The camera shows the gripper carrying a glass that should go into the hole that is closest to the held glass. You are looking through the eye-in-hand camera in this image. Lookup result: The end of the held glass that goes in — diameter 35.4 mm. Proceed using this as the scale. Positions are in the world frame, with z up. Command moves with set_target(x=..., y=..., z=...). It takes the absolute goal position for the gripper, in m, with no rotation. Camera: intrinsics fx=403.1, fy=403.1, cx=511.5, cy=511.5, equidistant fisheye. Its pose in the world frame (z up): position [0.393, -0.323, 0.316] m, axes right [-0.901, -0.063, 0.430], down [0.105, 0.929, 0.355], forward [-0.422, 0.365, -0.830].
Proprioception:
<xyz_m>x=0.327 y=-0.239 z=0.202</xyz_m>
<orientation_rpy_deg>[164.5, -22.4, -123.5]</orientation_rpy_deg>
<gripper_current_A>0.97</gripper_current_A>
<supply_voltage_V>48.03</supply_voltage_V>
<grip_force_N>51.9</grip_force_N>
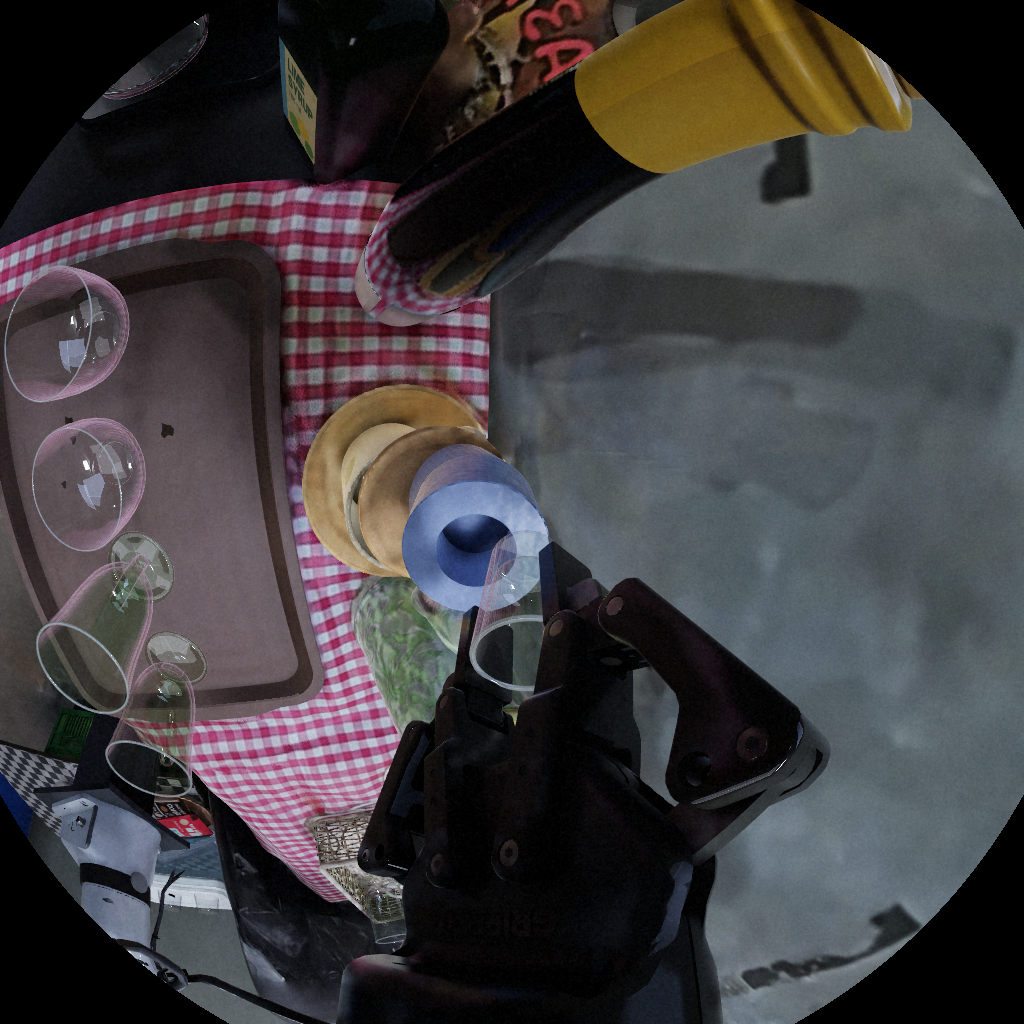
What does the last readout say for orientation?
[164.5, -22.4, -123.5]

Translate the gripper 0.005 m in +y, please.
set_target(x=0.327, y=-0.234, z=0.202)

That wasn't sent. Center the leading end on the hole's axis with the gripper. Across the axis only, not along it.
set_target(x=0.347, y=-0.239, z=0.194)
